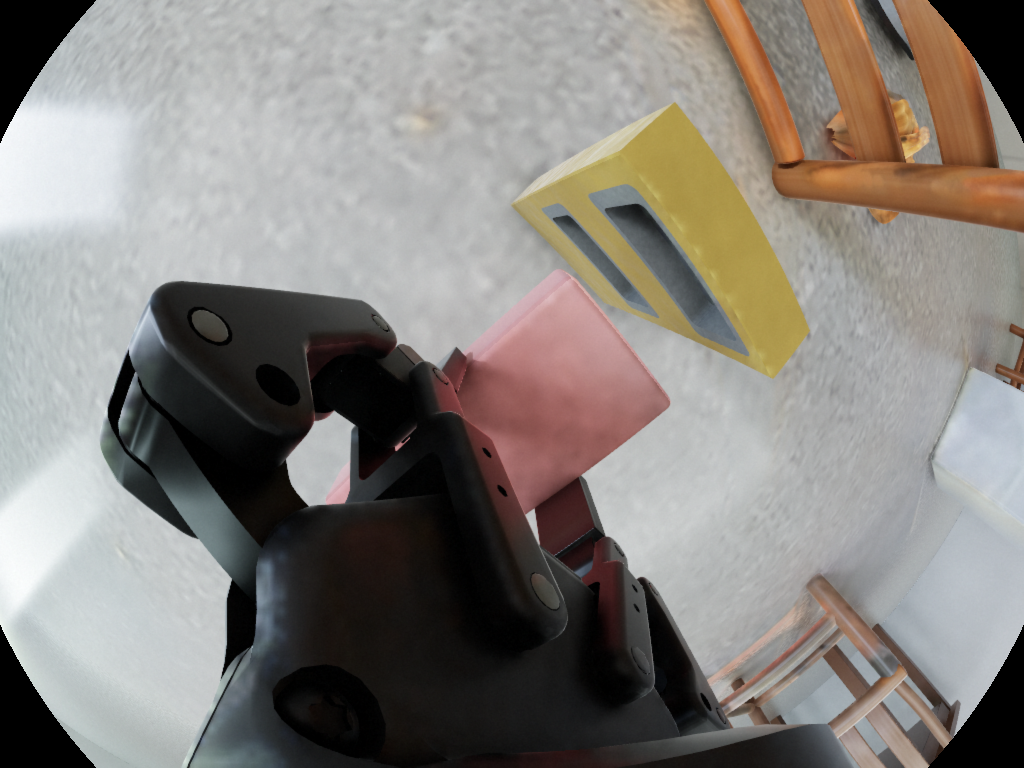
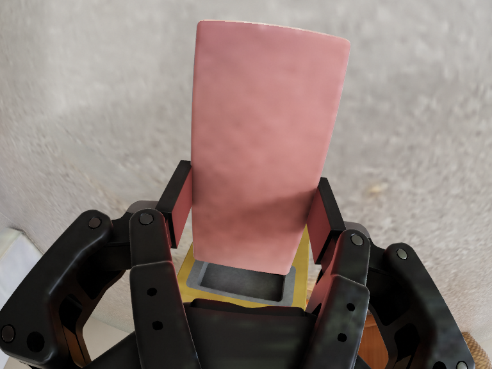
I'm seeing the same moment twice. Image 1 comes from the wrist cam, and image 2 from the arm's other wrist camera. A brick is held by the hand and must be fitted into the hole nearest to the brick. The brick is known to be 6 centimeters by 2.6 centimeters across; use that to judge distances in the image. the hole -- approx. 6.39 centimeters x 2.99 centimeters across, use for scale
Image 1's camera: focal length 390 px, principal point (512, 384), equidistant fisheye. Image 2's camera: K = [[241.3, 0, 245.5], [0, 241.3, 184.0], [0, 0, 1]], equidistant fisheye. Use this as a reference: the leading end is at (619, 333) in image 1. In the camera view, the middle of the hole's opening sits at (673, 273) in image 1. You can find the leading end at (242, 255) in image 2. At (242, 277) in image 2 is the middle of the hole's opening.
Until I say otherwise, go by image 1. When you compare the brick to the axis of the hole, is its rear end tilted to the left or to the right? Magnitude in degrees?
Left, 6 degrees

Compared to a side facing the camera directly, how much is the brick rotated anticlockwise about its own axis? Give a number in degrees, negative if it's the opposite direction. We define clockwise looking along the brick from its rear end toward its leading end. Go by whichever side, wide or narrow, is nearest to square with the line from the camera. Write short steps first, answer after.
Across its leading end, its midline runs from (565, 269) to (662, 390)
Square to the camera, that would run from (564, 270) to (670, 399)
So it's rolled about 23° clockwise
So: -23

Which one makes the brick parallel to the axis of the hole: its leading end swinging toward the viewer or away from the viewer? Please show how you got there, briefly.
If it were straight, the brick would be seen about 82° from end-on
It's seen about 87° from end-on
Its rear end leans 87 - 82 = 5° away from the viewer, so its leading end points toward the viewer
So: Away

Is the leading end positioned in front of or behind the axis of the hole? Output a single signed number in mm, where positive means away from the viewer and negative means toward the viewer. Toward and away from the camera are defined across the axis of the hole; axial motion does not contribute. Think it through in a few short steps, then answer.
Image 1: leading end at (619, 333), hole at (673, 273)
Image 2: leading end at (242, 255), hole at (242, 277)
Let g be the gap along the axis, d the offset away from image 1's camera, and s the offset to the right in image 1
s ≈ 0.3 mm
In image 1 it looks 28.5 mm out along the axis: 0.94 g + 0.35 d = 28.5
In image 2 it looks 14.6 mm out along the axis: 0.5 g + 0.83 d - 0.25 s = 14.6
Solving: g = 30.6 mm, d = -0.8 mm
So: -0.8

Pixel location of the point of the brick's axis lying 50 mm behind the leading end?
(513, 421)

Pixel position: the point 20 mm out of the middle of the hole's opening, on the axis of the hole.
(638, 312)

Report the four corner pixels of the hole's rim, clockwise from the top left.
(602, 208), (641, 202), (738, 343), (693, 324)

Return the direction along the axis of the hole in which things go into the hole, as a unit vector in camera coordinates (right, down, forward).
[0.69, -0.72, -0.14]

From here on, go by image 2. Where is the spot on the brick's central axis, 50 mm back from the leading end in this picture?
(252, 190)

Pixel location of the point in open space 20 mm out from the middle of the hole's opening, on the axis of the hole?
(242, 263)

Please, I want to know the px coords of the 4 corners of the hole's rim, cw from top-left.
(207, 253), (286, 268), (282, 302), (195, 284)

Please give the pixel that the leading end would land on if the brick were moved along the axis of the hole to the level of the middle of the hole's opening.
(242, 278)

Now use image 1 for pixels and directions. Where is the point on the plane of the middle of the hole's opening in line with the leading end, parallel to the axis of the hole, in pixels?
(674, 274)

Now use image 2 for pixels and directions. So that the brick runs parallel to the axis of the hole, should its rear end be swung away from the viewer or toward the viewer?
Toward

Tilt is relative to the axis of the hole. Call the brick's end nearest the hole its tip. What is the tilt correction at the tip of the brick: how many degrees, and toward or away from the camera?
7° away from the camera
